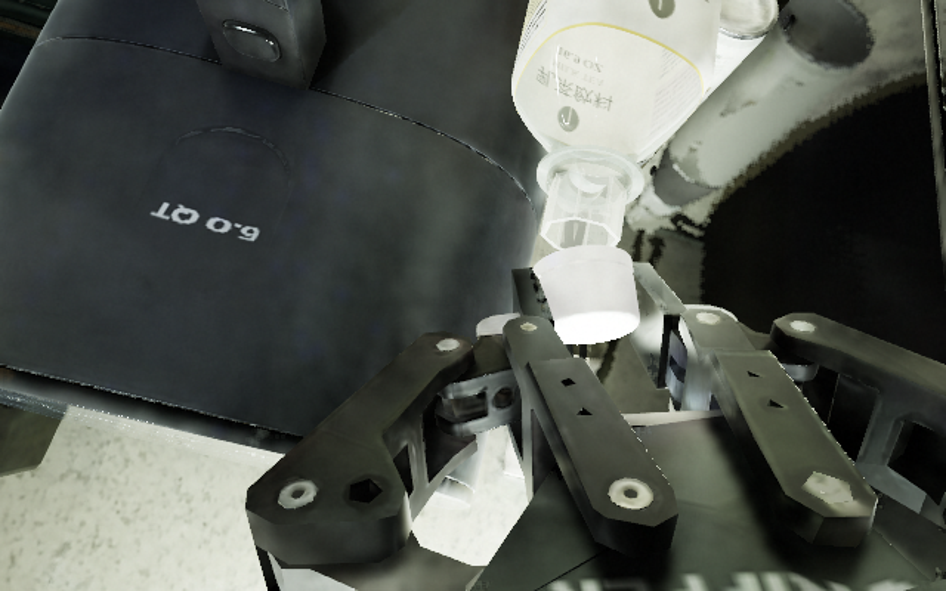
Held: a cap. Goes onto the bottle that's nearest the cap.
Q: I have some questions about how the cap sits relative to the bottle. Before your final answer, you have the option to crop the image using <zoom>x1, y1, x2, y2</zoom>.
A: <zoom>500, 180, 680, 360</zoom>
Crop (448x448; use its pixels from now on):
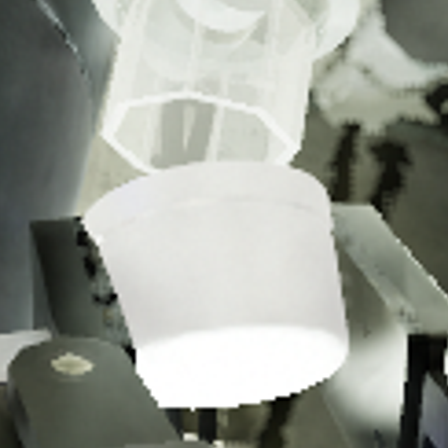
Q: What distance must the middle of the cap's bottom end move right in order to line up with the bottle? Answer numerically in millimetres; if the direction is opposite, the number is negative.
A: -2.0
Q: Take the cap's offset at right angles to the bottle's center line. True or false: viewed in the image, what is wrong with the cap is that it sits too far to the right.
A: True
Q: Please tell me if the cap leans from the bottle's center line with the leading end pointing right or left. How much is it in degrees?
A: Left, 15.2°
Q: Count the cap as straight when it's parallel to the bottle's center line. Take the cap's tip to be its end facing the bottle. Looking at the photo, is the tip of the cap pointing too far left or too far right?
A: It's pointing too far left.
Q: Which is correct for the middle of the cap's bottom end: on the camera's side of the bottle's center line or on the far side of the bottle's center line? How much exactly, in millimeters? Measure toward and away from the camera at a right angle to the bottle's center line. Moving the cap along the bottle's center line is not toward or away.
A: Far side, 2.1 mm
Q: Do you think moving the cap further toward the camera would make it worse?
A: No
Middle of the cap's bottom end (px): (202,216)
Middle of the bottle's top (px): (197,142)
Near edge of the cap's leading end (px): (212,160)
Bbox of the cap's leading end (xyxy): [80, 159, 326, 265]
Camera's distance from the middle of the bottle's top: 17.0 cm
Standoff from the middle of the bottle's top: 8.7 mm
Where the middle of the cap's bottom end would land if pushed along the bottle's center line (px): (213,152)
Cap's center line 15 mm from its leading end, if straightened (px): (183,332)
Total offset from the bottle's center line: 2.9 mm
